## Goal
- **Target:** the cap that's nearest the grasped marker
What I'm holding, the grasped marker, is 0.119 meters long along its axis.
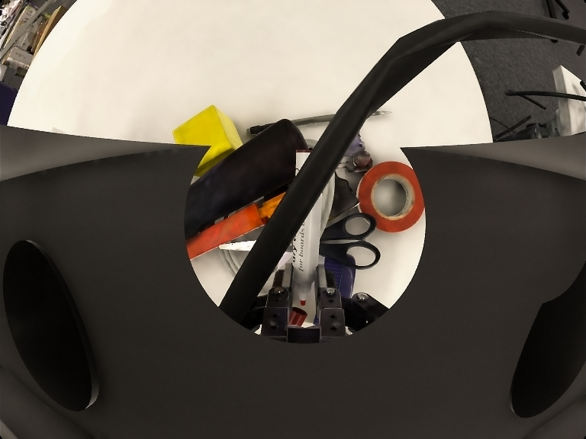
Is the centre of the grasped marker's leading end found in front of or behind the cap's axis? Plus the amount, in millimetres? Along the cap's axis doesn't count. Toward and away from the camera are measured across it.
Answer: Hard to tell from this view: somewhere between 5.0 mm in front and 6.0 mm behind. A closer look or another angle would help.
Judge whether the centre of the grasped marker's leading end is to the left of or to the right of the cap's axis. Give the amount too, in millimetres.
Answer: Right, 0.3 mm
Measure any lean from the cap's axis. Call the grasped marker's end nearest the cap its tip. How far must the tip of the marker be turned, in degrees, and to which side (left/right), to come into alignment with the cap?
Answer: 18 degrees, left
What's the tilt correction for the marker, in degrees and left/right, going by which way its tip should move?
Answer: 18° left
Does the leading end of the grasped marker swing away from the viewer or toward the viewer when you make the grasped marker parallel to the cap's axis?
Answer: Toward
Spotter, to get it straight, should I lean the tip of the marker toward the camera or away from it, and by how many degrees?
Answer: Toward the camera, 18°
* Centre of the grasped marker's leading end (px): (302, 305)
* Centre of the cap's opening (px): (299, 311)
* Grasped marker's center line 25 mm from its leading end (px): (304, 277)
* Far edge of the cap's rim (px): (300, 308)
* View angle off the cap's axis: 72°
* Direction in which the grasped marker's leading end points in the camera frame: [-0.03, 0.97, 0.23]
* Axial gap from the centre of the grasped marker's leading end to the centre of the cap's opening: 6.5 mm
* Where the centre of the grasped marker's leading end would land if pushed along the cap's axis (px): (299, 311)
